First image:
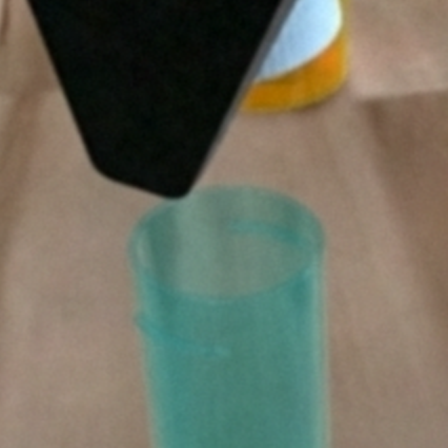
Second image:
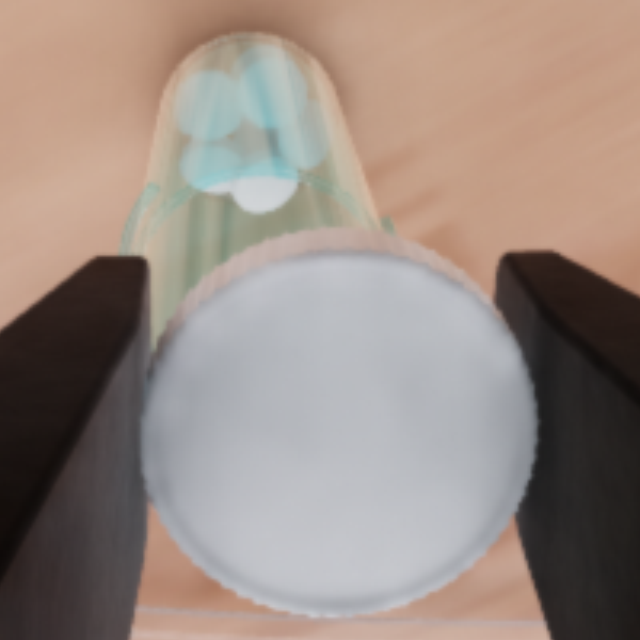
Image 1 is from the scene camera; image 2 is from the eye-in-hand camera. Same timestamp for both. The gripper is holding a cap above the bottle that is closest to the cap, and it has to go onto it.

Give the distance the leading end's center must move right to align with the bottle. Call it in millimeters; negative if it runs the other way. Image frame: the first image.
-1.2
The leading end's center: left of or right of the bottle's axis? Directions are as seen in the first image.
Right
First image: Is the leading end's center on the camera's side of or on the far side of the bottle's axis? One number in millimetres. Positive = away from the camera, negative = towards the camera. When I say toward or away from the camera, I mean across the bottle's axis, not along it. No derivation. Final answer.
+4.4
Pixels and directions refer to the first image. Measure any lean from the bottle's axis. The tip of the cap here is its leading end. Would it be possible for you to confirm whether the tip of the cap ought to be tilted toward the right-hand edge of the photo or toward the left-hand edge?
It ought to be tilted toward the left-hand edge.
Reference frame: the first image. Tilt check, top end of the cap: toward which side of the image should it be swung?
Right
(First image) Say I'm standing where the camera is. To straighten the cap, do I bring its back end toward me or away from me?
Toward
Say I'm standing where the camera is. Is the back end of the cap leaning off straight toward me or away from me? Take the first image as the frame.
Away
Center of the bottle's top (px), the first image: (225, 239)
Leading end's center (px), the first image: (222, 36)
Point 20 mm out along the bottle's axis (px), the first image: (214, 88)
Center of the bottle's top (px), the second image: (261, 295)
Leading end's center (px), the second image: (334, 409)
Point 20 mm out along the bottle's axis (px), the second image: (267, 395)
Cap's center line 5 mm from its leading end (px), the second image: (338, 434)
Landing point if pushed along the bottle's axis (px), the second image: (314, 287)
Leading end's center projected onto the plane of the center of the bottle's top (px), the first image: (234, 217)
